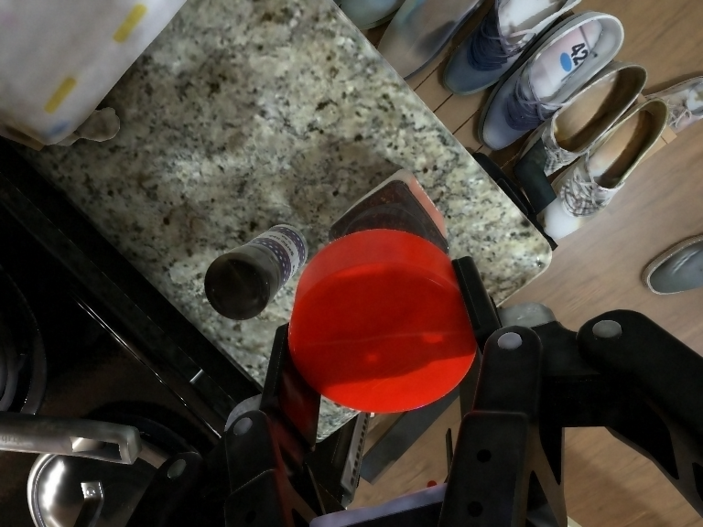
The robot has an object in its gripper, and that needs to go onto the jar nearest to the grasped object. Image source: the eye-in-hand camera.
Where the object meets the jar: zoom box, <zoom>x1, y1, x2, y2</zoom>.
<zoom>200, 110, 580, 490</zoom>
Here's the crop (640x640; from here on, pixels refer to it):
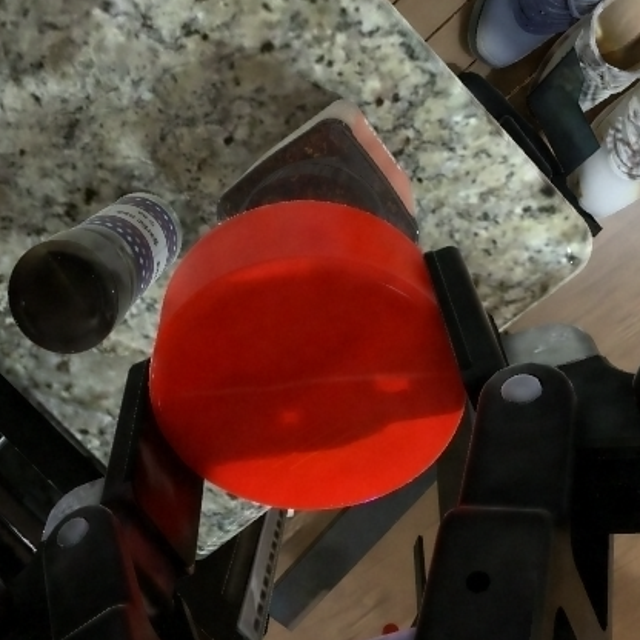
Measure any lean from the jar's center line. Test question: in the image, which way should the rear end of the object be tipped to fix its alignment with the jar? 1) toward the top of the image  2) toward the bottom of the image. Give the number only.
1
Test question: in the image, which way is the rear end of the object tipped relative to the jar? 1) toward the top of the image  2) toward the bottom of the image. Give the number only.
2
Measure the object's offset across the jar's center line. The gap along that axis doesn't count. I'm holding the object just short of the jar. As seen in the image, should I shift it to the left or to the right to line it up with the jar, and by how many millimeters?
To the left, 8 mm
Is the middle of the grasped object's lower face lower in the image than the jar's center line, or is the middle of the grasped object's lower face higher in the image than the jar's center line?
higher
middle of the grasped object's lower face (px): (302, 326)
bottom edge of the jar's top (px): (305, 328)
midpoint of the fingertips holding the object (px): (306, 331)
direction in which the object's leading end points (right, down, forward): [0.03, -0.49, 0.87]
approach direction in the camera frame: [0.16, -0.27, 0.95]
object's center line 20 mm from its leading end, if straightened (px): (291, 367)
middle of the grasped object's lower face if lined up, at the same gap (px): (261, 377)
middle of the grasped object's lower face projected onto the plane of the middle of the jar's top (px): (333, 219)
